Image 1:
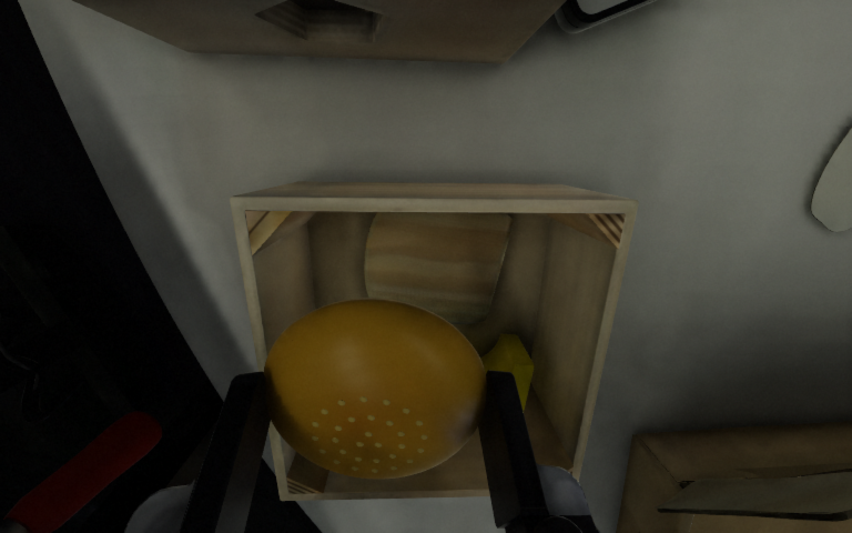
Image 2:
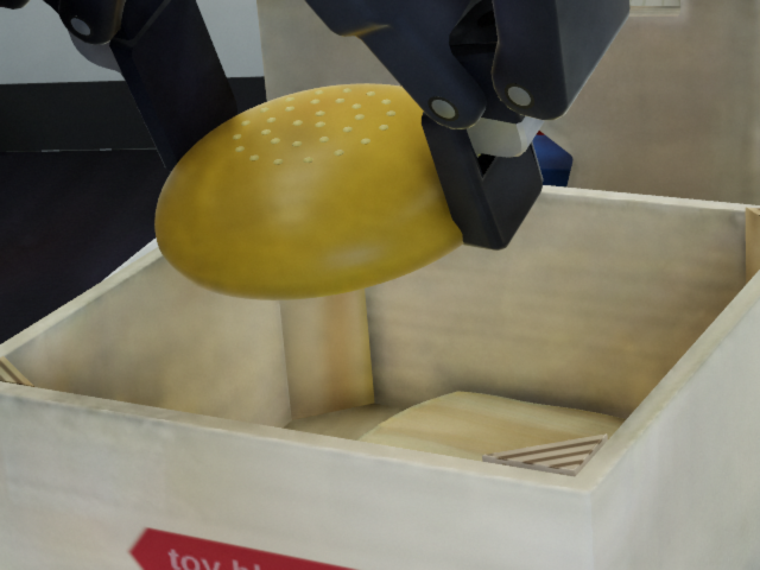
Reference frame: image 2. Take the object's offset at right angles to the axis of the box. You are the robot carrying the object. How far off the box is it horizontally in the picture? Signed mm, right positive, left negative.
-13.9 mm

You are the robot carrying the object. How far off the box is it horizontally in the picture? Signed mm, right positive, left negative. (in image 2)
-13.9 mm

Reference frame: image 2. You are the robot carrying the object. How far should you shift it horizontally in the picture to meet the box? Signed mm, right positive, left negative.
+13.9 mm

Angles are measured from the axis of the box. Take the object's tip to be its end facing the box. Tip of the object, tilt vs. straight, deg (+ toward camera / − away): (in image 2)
-7°

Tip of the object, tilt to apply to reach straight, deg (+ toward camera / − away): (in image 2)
7°

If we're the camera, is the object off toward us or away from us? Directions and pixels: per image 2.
away from us

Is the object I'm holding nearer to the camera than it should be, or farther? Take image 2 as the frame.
It's farther than it should be.

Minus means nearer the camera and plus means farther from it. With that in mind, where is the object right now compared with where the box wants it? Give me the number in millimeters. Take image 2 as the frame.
+14.5 mm

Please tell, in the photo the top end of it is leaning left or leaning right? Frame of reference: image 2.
left

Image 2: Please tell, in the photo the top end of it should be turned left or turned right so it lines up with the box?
right
